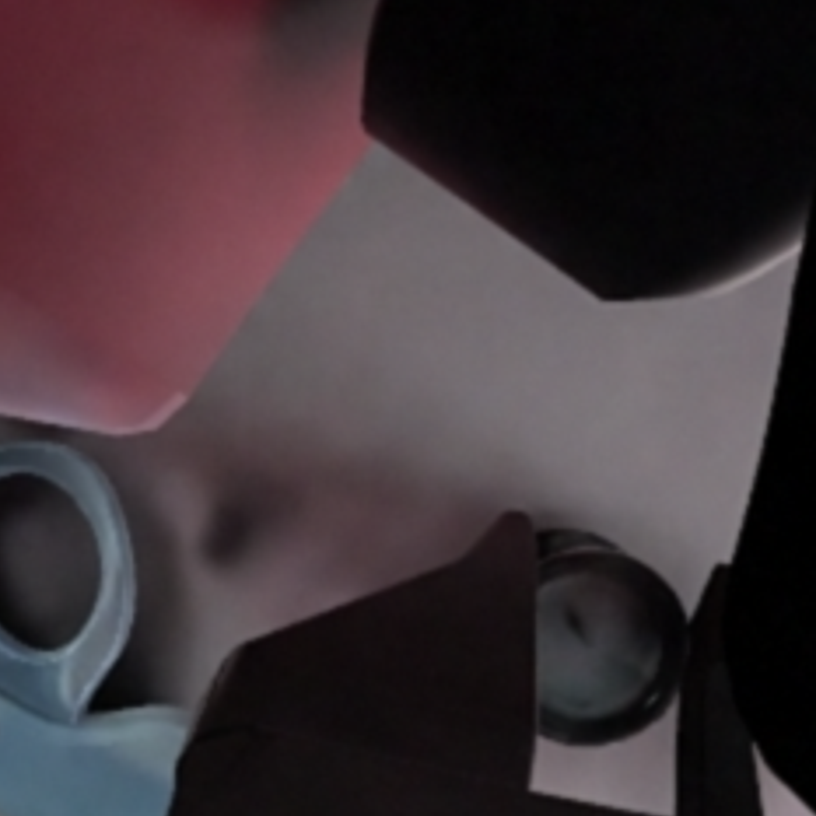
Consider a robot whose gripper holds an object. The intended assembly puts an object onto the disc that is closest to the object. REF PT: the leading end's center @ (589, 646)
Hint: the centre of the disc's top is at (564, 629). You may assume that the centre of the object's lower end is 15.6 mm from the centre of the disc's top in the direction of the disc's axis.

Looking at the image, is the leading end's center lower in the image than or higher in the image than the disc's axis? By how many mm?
0 mm
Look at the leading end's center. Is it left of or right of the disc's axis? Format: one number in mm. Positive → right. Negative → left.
0
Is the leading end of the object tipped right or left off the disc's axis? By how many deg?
7° right
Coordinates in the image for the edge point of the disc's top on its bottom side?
(565, 726)
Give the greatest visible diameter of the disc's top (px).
198
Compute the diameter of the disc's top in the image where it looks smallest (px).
190
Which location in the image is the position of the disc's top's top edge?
(564, 530)
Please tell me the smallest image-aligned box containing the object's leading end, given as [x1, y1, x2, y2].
[489, 547, 687, 742]
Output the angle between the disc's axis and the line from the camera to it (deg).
16
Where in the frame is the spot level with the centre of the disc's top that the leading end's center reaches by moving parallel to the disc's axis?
(562, 630)
